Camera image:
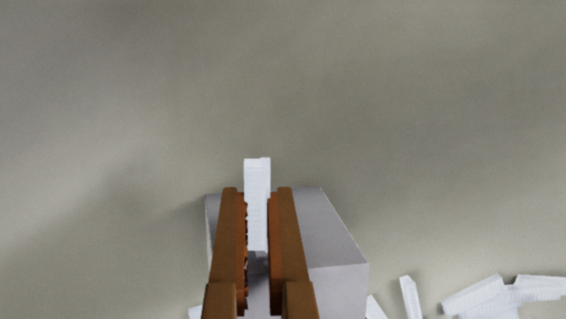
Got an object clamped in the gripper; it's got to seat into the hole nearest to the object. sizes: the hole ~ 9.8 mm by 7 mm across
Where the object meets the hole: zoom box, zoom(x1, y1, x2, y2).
zoom(180, 140, 320, 280)
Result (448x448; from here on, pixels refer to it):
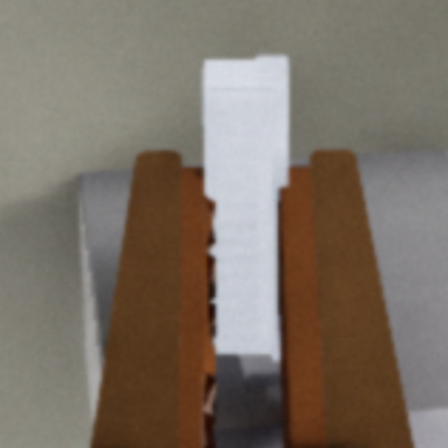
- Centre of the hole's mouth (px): [292, 365]
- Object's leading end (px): [247, 346]
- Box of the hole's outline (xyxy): [238, 343, 348, 389]
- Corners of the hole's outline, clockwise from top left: [238, 352], [334, 343], [348, 380], [248, 389]
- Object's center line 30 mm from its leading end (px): [245, 78]
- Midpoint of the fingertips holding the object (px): [246, 205]
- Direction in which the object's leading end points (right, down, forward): [-0.02, 0.88, 0.47]
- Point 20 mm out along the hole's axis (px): [293, 181]
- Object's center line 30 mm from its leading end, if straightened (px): [245, 61]
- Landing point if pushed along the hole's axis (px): [247, 364]

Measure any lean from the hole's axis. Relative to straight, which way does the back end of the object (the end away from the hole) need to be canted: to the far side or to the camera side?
Far side

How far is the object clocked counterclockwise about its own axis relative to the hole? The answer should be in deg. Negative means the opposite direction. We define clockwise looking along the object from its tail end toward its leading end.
-9

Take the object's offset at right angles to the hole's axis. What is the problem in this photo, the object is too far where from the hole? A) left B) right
A

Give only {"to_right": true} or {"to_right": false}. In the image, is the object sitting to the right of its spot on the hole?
{"to_right": false}

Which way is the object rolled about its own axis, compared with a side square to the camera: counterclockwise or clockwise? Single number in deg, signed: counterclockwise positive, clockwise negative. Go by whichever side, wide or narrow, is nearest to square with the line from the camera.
-1
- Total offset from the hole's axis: 4.5 mm
